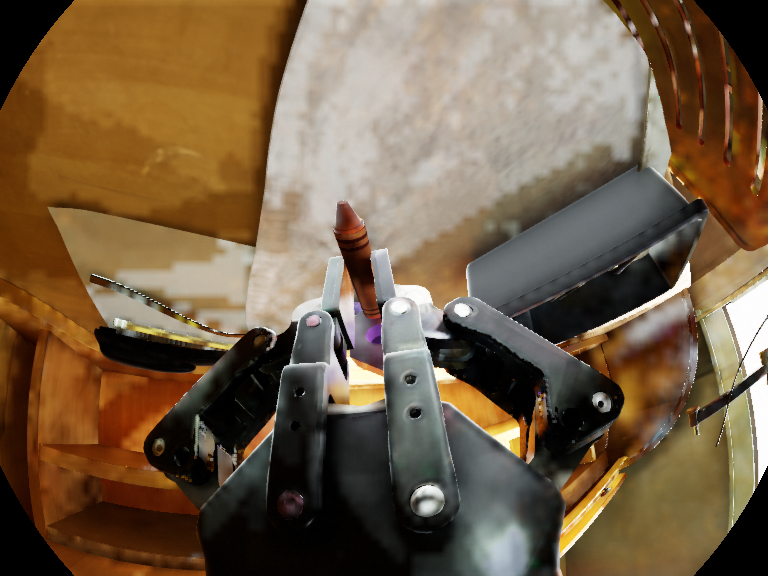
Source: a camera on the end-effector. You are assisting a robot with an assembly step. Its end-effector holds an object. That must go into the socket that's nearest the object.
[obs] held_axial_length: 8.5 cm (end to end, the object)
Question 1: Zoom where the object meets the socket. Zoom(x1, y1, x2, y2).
zoom(320, 260, 420, 360)
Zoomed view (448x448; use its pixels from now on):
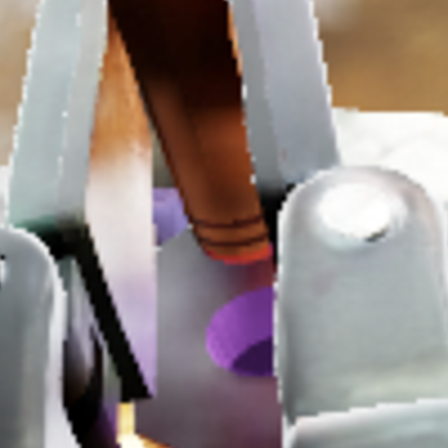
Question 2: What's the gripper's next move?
Swing the object's tail end 5° towards the camera, pivoting on its leading end. Move the object 12 mm towards the camera. Then push it straight in.
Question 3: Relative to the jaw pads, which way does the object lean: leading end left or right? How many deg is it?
Right, 1°
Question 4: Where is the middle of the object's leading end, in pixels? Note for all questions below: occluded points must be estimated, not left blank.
[245, 240]
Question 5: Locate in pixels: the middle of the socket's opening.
[273, 330]
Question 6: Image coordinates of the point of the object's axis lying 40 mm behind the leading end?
[193, 66]
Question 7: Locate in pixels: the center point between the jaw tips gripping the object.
[189, 54]
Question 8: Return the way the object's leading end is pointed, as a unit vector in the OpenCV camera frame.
[0.11, 0.53, 0.84]
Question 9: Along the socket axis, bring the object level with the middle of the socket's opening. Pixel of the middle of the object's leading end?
[247, 245]
